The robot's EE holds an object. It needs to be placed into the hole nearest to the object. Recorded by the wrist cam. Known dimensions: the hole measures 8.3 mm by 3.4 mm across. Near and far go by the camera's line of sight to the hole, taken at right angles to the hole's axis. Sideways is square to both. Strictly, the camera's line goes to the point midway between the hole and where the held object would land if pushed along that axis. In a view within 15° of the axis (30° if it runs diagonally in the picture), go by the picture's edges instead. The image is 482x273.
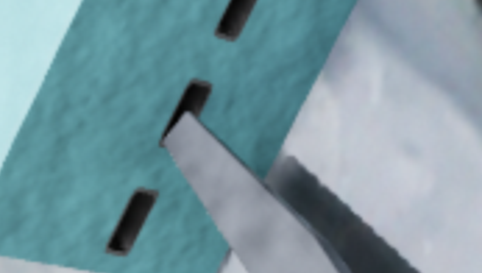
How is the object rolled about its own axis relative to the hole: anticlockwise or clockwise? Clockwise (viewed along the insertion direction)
clockwise
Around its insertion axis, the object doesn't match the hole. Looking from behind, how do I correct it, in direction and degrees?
Counter-clockwise by 13°
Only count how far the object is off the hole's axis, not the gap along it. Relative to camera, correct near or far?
Far
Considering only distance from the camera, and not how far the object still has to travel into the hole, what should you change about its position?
Move it farther from the camera
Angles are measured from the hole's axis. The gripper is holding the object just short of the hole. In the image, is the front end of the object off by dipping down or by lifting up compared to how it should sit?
up
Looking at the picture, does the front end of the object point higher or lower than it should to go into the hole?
higher
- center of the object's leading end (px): (176, 126)
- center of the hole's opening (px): (185, 114)
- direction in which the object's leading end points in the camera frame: [-0.48, -0.51, 0.71]
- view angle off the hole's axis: 43°
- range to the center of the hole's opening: 26.1 cm
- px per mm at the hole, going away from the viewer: 6.1
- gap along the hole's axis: 2.9 mm
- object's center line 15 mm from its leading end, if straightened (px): (239, 189)
